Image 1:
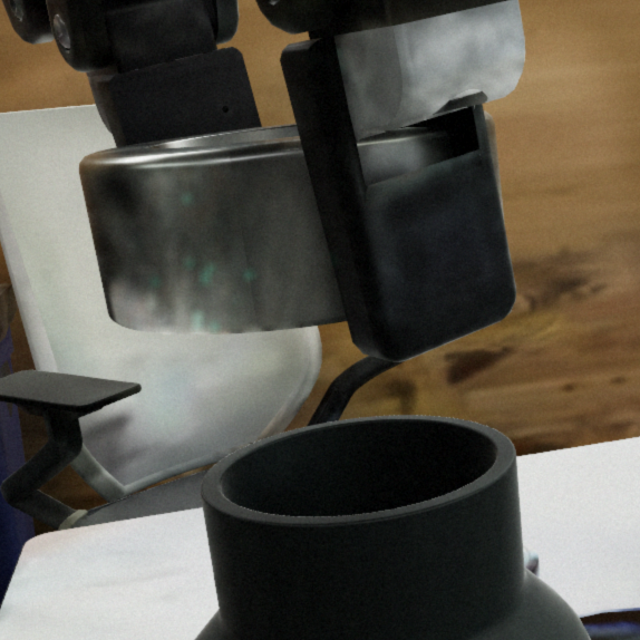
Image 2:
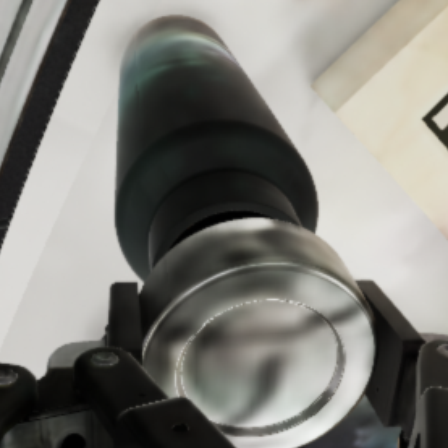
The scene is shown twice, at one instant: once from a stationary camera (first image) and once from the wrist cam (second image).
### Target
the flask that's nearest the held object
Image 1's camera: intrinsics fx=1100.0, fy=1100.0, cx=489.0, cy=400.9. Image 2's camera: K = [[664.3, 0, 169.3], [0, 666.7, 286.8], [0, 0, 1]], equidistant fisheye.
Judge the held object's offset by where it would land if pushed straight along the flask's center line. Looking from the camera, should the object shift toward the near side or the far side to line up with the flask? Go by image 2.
Far side
